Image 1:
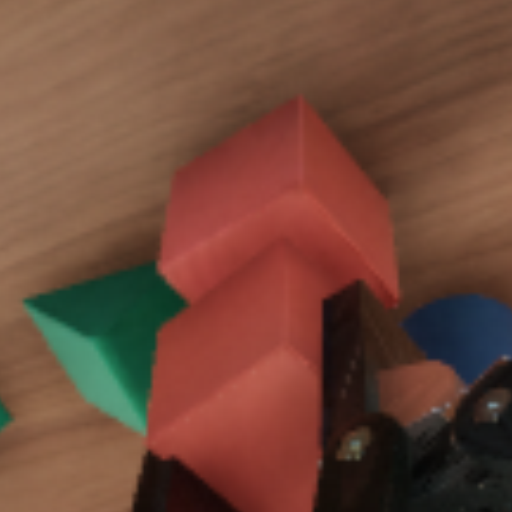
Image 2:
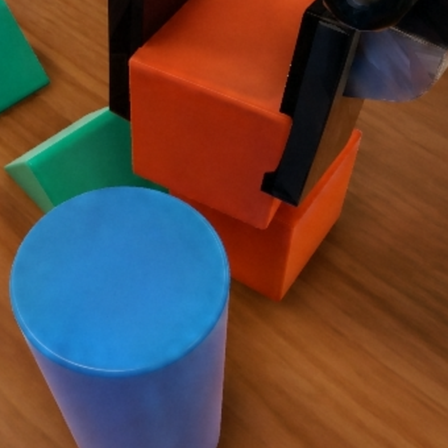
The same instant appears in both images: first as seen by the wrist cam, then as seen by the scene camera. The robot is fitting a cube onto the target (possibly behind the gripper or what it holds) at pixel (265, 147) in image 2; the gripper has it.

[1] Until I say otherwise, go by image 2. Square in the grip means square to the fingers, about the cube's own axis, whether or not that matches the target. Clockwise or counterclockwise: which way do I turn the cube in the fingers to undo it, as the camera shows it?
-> clockwise

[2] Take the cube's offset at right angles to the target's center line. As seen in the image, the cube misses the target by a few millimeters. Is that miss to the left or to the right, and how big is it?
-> To the left, 7 mm

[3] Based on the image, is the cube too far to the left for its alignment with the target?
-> Yes

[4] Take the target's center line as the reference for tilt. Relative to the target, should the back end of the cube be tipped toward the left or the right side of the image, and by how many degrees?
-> Toward the left side, 4 degrees

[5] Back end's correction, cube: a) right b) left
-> b

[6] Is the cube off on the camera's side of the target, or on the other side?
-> the camera's side

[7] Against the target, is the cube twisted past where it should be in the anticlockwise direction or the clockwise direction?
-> anticlockwise

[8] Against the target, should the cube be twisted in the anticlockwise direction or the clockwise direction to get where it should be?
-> clockwise
